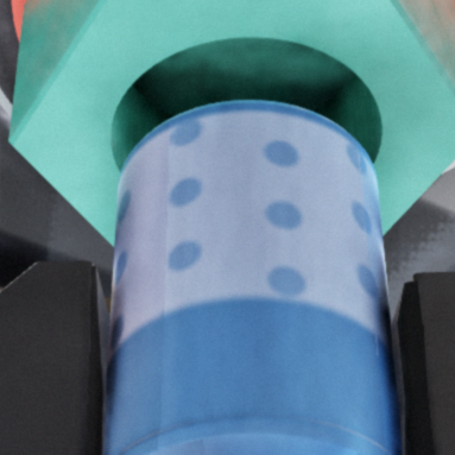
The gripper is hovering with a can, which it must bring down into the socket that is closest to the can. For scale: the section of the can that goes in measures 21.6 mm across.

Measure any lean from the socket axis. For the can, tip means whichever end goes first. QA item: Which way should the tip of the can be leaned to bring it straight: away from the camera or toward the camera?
The tip should be leaned 3° away from the camera.
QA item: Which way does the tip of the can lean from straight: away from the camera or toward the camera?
The tip leans 3° toward the camera.
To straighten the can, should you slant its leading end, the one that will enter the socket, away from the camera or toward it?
away
